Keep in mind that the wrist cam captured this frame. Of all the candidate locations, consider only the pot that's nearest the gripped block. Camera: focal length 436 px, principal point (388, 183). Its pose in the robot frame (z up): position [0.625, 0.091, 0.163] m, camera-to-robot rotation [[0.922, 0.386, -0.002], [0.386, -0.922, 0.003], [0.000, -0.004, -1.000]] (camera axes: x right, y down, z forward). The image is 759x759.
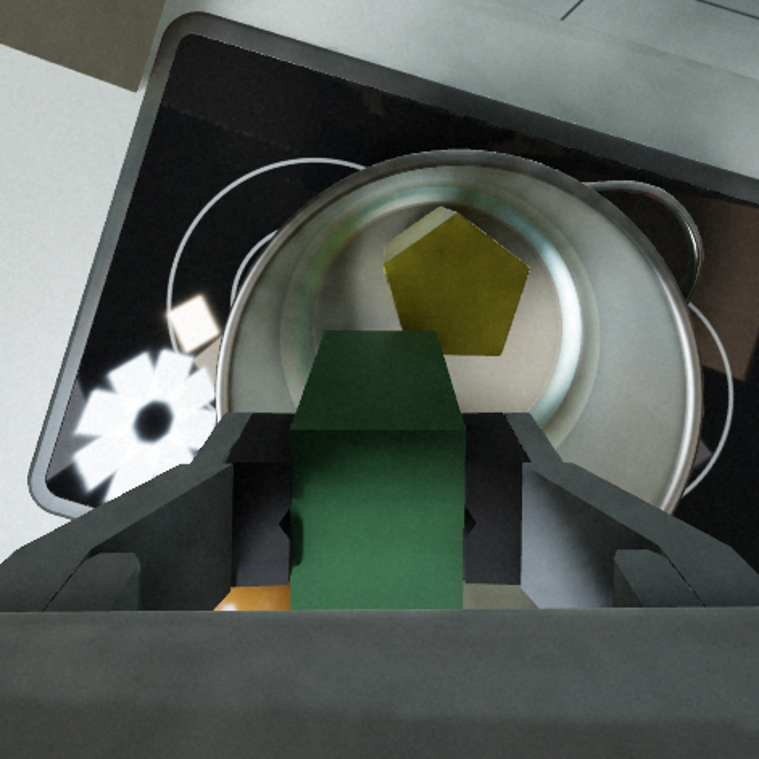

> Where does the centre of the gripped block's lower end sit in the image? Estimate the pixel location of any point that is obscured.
(380, 407)

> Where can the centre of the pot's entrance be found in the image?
(459, 394)

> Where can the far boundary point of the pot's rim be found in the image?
(494, 626)

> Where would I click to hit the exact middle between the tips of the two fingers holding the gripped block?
(378, 446)

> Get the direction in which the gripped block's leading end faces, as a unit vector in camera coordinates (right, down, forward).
[-0.01, -0.06, 1.00]

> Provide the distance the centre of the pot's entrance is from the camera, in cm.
12.0 cm

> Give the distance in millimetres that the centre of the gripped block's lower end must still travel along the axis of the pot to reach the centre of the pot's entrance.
4 mm

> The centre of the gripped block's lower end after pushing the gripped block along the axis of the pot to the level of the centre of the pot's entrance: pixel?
(380, 399)

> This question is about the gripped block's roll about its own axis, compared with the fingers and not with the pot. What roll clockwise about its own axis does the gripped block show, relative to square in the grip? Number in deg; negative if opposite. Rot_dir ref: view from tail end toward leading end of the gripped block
0

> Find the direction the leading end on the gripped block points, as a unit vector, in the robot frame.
[-0.03, 0.05, -1.00]

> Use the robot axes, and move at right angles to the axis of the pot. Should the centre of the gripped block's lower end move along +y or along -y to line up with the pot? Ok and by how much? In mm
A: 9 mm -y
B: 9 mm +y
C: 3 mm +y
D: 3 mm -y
B

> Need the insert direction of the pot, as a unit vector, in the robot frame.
[0.00, 0.00, -1.00]

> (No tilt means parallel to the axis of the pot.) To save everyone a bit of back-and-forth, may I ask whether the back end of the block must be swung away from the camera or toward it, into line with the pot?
Toward

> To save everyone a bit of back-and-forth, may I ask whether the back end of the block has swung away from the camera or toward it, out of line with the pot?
Away

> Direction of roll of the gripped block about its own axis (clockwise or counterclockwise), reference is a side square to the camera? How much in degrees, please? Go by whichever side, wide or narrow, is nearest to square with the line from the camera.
Counterclockwise, 1°

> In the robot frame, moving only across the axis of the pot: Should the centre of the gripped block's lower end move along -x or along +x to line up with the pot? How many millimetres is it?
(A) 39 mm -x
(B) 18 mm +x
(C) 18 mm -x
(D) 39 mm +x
B
